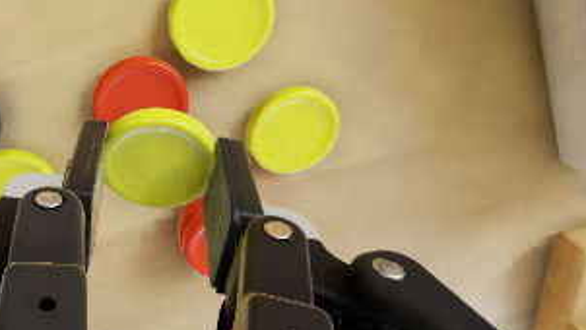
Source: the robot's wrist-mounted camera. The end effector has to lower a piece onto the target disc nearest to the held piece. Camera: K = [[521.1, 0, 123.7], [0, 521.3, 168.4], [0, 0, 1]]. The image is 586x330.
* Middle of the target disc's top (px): (141, 108)
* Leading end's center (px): (158, 154)
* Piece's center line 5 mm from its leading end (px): (157, 166)
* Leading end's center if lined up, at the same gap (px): (155, 155)
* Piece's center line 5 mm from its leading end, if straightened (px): (161, 163)
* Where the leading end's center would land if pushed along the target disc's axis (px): (143, 107)
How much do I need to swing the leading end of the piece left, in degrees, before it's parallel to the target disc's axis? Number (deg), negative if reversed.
+14
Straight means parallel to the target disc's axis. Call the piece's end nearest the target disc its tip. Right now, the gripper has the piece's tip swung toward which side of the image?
Right
